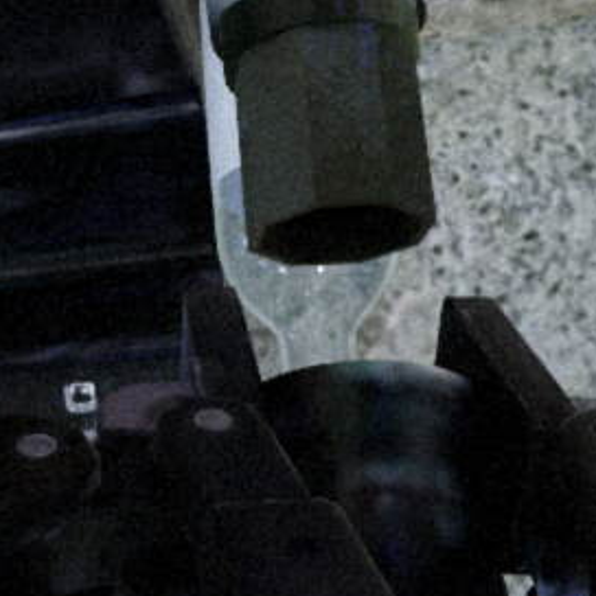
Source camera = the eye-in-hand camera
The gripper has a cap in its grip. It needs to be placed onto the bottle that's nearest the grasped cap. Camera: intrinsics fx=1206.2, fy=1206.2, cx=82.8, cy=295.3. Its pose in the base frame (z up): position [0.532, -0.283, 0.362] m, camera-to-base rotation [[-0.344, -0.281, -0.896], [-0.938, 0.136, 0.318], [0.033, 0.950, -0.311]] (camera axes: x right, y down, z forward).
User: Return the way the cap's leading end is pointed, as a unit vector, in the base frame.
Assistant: [-0.17, 0.00, -0.98]
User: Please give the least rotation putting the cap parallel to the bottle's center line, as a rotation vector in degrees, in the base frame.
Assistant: [0, -10, 0]
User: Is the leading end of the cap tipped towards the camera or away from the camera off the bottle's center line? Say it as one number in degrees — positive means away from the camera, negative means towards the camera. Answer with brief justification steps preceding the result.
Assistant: If it were straight, the cap would be seen about 78° from end-on
It's seen about 68° from end-on
Its rear end leans 78 - 68 = 10° towards the camera, so its leading end points away from the camera
Answer: 10
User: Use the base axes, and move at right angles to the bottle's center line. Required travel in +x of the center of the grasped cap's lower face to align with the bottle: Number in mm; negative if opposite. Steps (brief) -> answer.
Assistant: Move right ≈ 0.1 mm, along [-0.12, -0.99, 0.00]
Move away from the camera ≈ 0.0 mm, along [-0.99, 0.12, 0.00]
x: 0.1 × -0.12 + 0.0 × -0.99 = 0.0 mm
Answer: 0.0
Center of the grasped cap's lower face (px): (356, 408)
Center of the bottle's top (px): (338, 235)
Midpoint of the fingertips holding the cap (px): (333, 351)
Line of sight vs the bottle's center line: 70°
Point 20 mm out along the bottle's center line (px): (354, 379)
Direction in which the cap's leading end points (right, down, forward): [0.02, -0.89, 0.46]
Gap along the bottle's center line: 23.9 mm
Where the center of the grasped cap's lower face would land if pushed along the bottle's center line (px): (337, 235)
